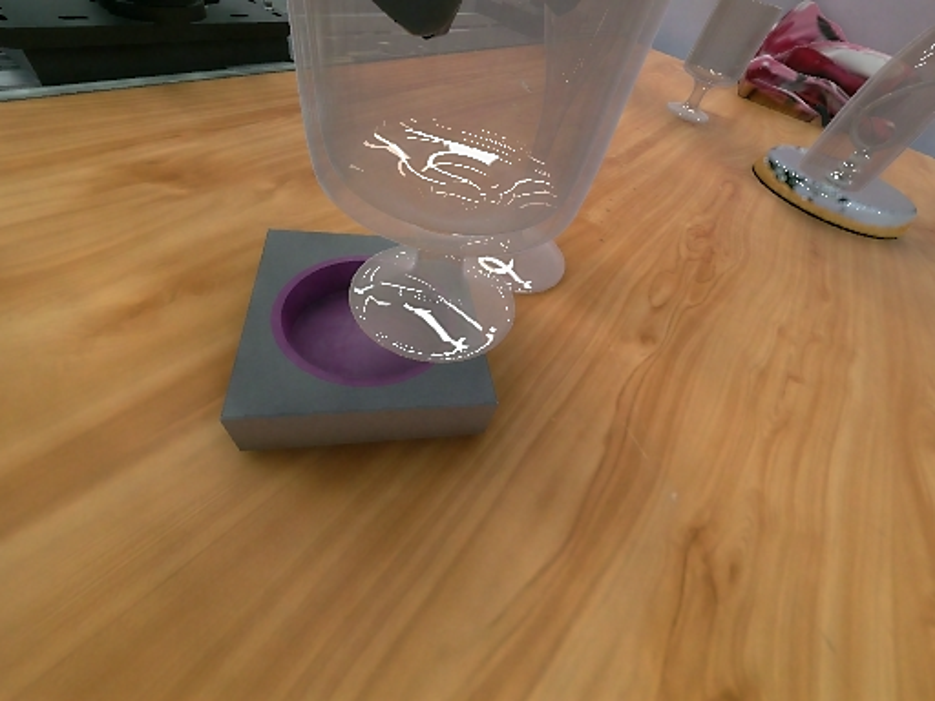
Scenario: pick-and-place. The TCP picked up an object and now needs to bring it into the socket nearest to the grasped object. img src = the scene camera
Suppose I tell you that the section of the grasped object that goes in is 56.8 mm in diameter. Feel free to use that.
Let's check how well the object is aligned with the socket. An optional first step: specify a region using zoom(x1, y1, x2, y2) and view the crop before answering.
zoom(140, 0, 720, 580)
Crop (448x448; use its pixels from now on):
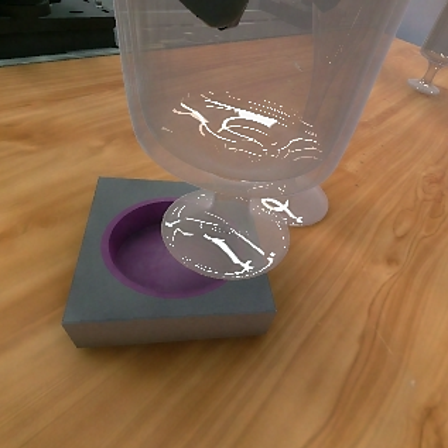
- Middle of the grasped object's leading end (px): (227, 232)
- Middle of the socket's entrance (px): (176, 240)
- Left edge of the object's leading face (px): (162, 226)
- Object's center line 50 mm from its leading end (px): (243, 119)
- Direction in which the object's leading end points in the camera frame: [-0.17, 0.63, 0.76]
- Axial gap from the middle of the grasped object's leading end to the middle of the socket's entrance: 15 mm
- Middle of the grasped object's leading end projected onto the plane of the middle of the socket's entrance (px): (223, 254)
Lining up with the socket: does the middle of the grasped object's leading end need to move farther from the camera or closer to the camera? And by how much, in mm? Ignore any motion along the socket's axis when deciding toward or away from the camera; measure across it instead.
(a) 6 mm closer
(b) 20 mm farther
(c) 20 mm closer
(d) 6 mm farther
d
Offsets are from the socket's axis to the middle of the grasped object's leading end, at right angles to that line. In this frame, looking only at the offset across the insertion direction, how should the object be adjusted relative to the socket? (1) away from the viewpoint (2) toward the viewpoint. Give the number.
1
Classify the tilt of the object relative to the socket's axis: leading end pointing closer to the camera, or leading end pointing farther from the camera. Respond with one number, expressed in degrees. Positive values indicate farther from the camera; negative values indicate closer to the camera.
-1
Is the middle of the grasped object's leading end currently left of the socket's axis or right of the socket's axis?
Right
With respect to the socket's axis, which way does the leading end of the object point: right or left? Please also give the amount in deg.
Right, 1°
